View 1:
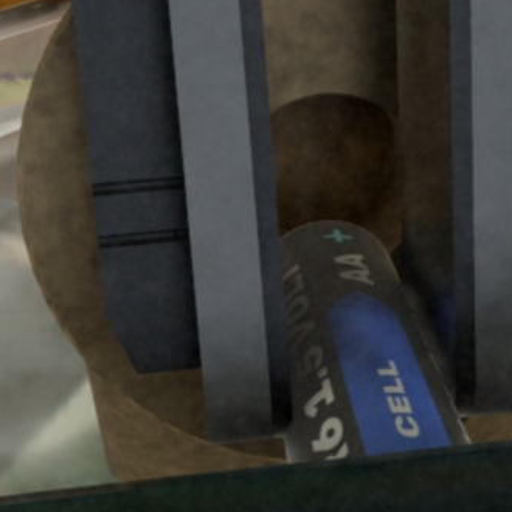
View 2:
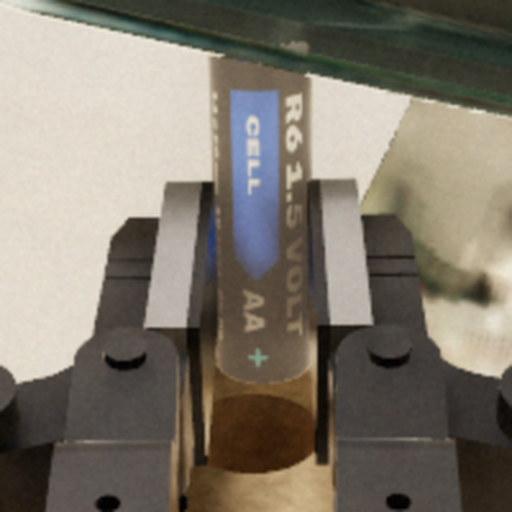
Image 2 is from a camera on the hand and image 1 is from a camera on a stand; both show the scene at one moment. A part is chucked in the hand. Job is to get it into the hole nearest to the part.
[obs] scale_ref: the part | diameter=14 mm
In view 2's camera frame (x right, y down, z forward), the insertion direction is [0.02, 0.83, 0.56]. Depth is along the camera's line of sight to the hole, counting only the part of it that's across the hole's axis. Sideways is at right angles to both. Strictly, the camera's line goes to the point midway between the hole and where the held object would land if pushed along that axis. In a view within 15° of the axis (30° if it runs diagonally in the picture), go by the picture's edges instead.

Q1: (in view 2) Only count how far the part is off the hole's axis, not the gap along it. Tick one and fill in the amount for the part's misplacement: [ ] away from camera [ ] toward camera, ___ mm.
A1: Away from camera, 8.0 mm

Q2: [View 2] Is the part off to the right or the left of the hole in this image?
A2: The right

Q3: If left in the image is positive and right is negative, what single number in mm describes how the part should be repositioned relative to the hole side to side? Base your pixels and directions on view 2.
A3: +1.6 mm

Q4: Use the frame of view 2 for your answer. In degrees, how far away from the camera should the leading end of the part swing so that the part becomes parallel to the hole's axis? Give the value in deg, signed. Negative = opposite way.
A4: 7

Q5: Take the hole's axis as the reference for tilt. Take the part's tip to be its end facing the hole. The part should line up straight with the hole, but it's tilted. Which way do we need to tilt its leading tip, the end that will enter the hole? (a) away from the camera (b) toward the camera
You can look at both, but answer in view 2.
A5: a

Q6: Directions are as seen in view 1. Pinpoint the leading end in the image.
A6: (324, 278)

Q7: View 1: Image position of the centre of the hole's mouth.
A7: (329, 187)

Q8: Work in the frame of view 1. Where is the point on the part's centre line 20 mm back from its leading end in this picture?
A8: (354, 376)

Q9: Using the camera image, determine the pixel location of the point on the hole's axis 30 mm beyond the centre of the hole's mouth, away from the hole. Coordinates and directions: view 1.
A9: (373, 276)

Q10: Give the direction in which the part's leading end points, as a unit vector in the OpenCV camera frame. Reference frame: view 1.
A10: [-0.14, -0.37, 0.92]

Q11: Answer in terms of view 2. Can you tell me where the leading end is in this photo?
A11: (264, 370)

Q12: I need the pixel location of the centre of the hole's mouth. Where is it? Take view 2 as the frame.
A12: (253, 432)

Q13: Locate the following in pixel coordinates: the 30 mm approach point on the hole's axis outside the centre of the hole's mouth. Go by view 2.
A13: (252, 250)

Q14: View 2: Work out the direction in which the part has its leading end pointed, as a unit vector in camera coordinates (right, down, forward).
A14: [0.02, 0.89, 0.45]

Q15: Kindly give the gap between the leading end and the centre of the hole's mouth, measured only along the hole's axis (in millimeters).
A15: 5.5

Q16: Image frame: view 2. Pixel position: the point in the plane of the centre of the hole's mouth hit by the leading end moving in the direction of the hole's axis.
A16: (264, 401)

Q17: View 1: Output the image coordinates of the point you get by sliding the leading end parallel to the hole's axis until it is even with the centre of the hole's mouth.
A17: (318, 261)
